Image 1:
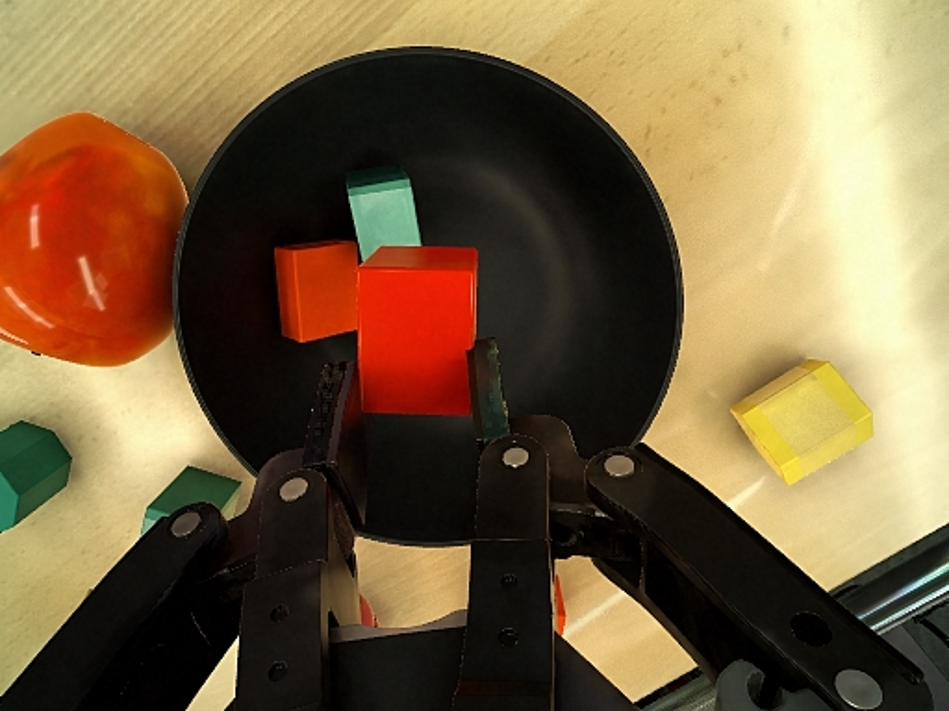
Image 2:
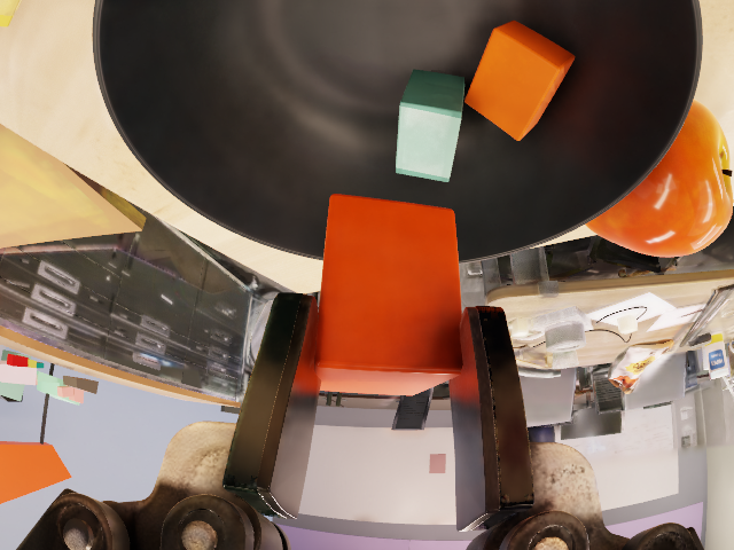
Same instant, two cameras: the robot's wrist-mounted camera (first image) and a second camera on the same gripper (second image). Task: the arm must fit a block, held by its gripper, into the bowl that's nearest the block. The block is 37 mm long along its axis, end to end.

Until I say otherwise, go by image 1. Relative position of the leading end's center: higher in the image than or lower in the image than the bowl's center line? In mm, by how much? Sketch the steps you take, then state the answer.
Leading end at (428, 308), bowl at (426, 325)
Gap along the axis ≈ 26.8 mm
Pushed straight in, it lands at (435, 290)
Its miss has a component of 34.9 px up in the image
Scale that way ≈ 2.95 px/mm
Offset = 34.9 / 2.95 = 11.8 mm
So: higher, 11.8 mm
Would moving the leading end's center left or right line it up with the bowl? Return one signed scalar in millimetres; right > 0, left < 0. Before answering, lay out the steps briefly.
Leading end at (428, 308), bowl at (426, 325)
Gap along the axis ≈ 26.8 mm
Pushed straight in, it lands at (435, 290)
Its miss has a component of 9.7 px right
Scale that way ≈ 3.01 px/mm
Offset = 9.7 / 3.01 = 3.2 mm
So: -3.2
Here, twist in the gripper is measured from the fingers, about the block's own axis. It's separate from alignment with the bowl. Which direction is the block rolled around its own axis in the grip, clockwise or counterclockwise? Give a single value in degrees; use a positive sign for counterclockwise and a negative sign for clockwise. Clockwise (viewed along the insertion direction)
-10
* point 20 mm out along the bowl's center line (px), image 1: (420, 341)
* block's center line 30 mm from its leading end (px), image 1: (418, 337)
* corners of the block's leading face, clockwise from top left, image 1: (379, 244), (477, 247), (474, 369), (382, 366)
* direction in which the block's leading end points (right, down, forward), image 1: [0.01, -0.30, 0.95]
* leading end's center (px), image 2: (380, 239)
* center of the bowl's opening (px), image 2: (400, 133)
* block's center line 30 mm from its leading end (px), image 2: (375, 356)
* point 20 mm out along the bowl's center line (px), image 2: (401, 192)
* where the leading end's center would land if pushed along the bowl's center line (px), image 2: (381, 160)
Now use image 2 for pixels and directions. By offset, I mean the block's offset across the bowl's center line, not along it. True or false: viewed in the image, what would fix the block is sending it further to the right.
True
